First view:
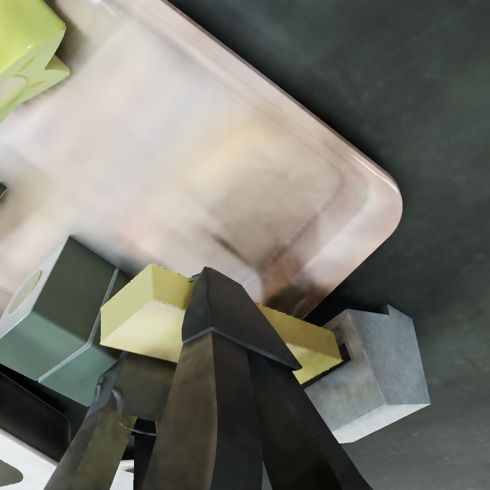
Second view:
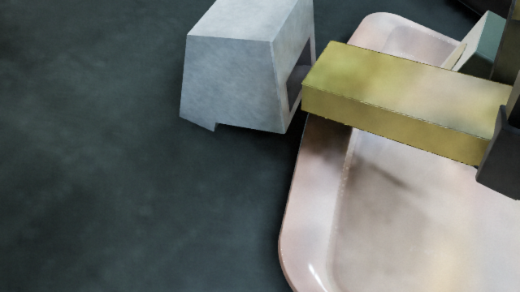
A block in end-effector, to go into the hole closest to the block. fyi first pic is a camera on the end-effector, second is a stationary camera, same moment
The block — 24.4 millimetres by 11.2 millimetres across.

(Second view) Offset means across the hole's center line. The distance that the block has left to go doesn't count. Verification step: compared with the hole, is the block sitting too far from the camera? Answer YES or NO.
NO

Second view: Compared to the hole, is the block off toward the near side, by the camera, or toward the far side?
Toward the near side, 2.2 mm.

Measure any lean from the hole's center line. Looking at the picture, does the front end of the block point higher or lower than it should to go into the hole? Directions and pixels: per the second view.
higher
